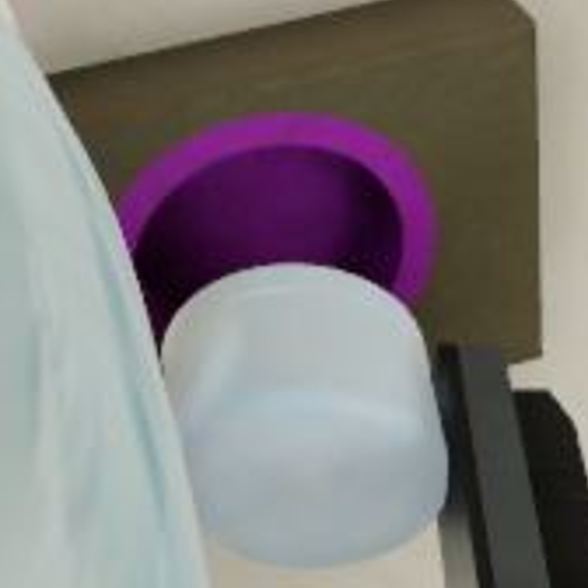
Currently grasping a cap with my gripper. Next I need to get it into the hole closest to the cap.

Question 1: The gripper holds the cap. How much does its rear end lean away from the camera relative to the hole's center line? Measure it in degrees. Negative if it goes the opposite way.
3
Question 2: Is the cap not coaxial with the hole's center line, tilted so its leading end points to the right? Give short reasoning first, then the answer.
Leading end at [293, 359]
20 mm back along its center line: [292, 492]
If it were straight, that would be at [336, 472]
The difference has a component of 48.4 px to the left
At about 9.16 px/mm, that's 48.4 / 9.16 = 5.3 mm
Its rear end leans asin(5.3 / 20) = 15° that way, so its leading end points to the right
Answer: Yes
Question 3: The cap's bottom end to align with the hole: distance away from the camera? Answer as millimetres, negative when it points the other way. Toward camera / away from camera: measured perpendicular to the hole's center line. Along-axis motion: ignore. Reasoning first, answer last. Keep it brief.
Leading end at [293, 359], hole at [270, 264]
Gap along the axis ≈ 12.5 mm
Pushed straight in, it lands at [271, 300]
Its miss has a component of 34.3 px further from the camera
Scale that way ≈ 6.17 px/mm
Offset = 34.3 / 6.17 = 5.6 mm
Answer: -5.6
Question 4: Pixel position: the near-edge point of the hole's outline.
[227, 152]
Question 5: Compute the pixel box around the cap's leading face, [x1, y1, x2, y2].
[162, 262, 425, 444]
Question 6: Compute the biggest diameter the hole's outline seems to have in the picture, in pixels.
278 px
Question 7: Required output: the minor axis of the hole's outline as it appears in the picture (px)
218 px
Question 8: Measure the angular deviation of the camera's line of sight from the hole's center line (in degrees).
36 deg
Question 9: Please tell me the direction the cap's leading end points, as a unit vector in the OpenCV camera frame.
[0.02, -0.65, 0.76]
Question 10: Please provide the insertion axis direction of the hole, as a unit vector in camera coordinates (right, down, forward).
[-0.22, -0.53, 0.82]
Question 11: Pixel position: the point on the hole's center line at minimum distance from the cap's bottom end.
[293, 321]
